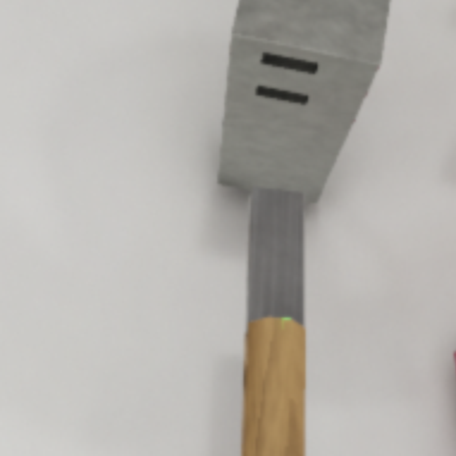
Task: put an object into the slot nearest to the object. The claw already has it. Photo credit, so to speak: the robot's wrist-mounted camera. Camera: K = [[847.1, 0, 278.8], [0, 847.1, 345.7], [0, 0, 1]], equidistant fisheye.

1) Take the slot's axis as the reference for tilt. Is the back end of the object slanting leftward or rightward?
It slants rightward.
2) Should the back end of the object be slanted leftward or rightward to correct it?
It should be slanted leftward.
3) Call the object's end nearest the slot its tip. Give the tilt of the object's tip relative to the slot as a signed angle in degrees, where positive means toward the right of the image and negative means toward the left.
-8°
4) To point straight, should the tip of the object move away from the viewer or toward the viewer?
toward
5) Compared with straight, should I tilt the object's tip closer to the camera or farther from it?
Closer to the camera.
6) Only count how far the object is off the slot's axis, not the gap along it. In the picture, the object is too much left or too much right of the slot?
Too much right
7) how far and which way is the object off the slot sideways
2.3 mm right
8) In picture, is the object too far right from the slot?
Yes
